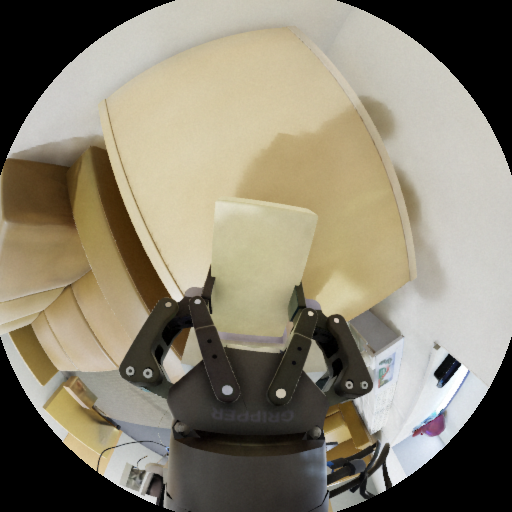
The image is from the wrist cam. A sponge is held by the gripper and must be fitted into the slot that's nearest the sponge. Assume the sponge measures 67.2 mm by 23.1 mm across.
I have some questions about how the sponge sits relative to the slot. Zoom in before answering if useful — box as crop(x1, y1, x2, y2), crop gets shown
crop(130, 200, 340, 410)
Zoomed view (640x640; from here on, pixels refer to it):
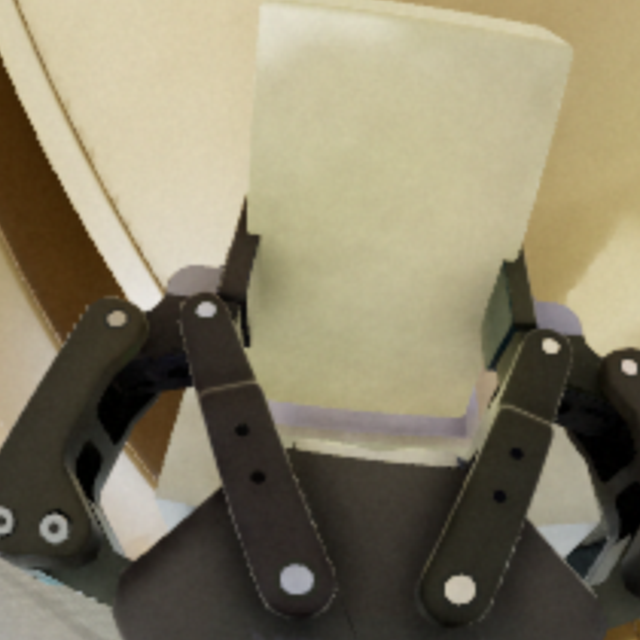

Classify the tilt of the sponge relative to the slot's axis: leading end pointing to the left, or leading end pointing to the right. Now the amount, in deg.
Left, 1°

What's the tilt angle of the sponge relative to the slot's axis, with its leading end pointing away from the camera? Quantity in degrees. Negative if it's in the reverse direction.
-6

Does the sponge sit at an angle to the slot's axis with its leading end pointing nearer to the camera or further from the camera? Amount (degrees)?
Nearer, 6°

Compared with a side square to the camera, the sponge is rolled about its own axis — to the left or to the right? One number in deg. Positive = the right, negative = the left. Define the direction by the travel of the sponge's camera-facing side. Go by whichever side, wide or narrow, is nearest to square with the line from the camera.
+6

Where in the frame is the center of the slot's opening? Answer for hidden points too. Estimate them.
(368, 397)

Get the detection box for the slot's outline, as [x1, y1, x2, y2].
[249, 353, 482, 438]

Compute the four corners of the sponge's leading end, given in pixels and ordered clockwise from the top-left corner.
(256, 348), (455, 369), (464, 420), (244, 399)

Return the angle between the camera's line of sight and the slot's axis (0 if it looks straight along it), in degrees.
37°

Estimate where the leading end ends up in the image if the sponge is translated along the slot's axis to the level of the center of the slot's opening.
(354, 396)

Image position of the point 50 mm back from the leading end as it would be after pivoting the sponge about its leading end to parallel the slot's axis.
(374, 267)
